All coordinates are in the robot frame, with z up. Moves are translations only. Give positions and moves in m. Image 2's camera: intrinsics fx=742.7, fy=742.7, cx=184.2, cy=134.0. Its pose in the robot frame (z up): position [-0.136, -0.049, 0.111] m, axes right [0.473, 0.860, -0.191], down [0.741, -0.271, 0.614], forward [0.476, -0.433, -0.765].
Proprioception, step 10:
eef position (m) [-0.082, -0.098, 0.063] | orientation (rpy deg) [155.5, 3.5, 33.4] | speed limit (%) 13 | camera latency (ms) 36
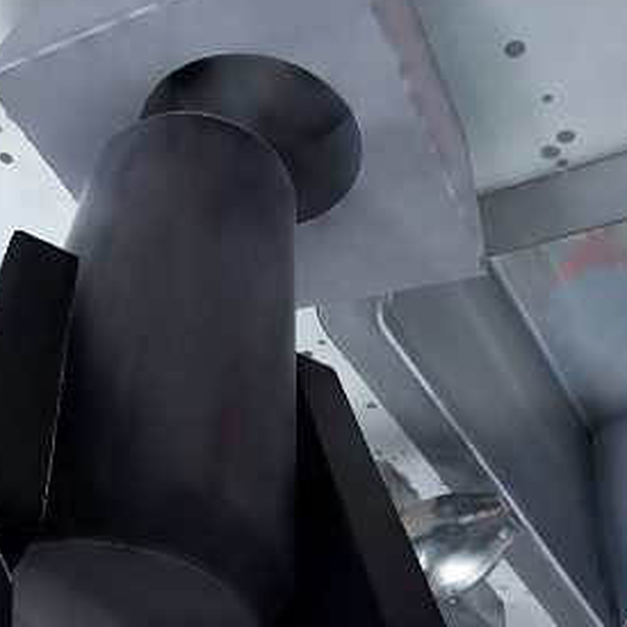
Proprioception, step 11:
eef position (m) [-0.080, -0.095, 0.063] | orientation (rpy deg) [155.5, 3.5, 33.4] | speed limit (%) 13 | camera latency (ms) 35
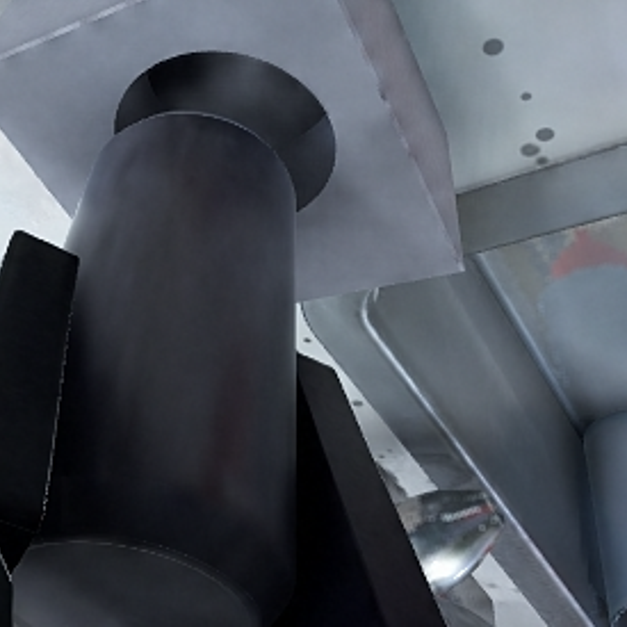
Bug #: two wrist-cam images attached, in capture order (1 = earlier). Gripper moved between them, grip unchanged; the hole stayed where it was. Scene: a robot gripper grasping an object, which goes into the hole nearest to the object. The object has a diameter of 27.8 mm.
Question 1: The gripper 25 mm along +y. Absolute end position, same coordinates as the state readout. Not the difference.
[-0.080, -0.070, 0.063]

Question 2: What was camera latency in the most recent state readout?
35 ms

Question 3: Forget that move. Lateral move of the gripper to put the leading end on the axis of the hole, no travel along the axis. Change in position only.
[-0.002, 0.005, 0.000]
